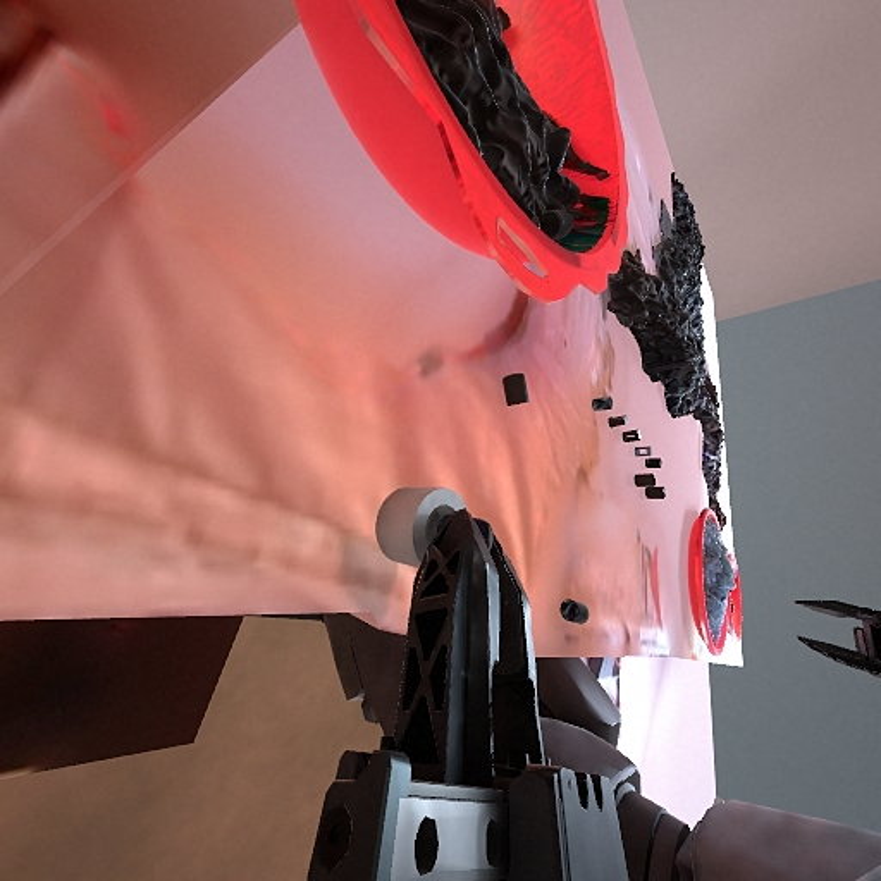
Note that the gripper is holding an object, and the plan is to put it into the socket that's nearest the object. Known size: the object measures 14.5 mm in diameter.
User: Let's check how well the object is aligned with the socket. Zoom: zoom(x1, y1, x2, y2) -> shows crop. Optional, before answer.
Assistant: zoom(350, 450, 530, 630)
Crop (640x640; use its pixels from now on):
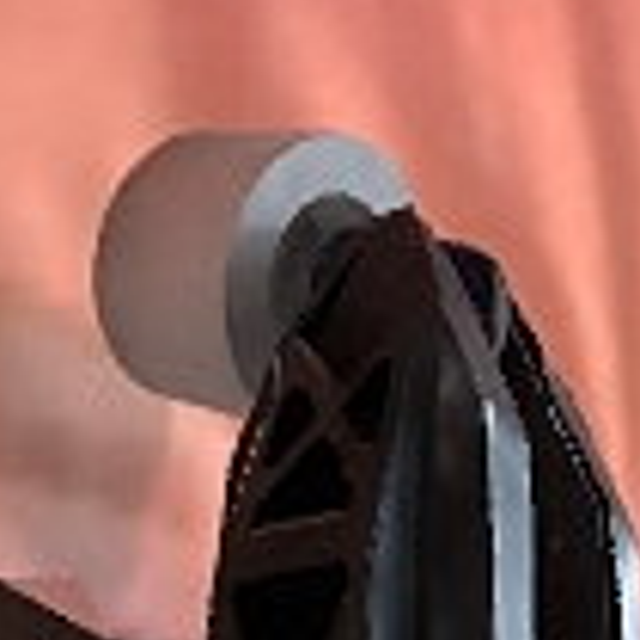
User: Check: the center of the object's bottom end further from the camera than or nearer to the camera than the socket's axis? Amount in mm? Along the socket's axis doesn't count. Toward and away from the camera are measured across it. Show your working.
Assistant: Leading end at (352, 287), socket at (333, 280)
Gap along the axis ≈ 1.2 mm
Pushed straight in, it lands at (345, 286)
Its miss has a component of 12.6 px further from the camera
Scale that way ≈ 5.84 px/mm
Offset = 12.6 / 5.84 = 2.2 mm
Answer: further, 2.2 mm
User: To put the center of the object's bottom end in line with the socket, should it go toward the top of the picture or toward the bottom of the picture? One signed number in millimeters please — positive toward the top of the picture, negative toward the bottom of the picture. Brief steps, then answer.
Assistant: Leading end at (352, 287), socket at (333, 280)
Gap along the axis ≈ 1.2 mm
Pushed straight in, it lands at (345, 286)
Its miss has a component of 4.2 px toward the bottom of the picture
Scale that way ≈ 8.68 px/mm
Offset = 4.2 / 8.68 = 0.5 mm
Answer: 0.5
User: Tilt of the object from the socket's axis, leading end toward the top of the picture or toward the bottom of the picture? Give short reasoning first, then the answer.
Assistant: Leading end at (352, 287)
20 mm back along its center line: (483, 317)
If it were straight, that would be at (484, 306)
The difference has a component of 11.0 px toward the bottom of the picture
At about 9.65 px/mm, that's 11.0 / 9.65 = 1.1 mm
Its rear end leans asin(1.1 / 20) = 3° that way, so its leading end points toward the top of the picture
Answer: up
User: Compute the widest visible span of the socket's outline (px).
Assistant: 178 px
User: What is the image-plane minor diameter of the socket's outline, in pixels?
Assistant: 120 px
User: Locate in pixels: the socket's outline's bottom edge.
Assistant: (322, 372)
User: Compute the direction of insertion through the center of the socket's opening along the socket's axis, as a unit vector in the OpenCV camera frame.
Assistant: [-0.70, 0.09, 0.71]
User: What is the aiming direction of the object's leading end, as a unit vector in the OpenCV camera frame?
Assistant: [-0.69, 0.03, 0.72]
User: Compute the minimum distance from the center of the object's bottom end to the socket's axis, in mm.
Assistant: 2.2 mm
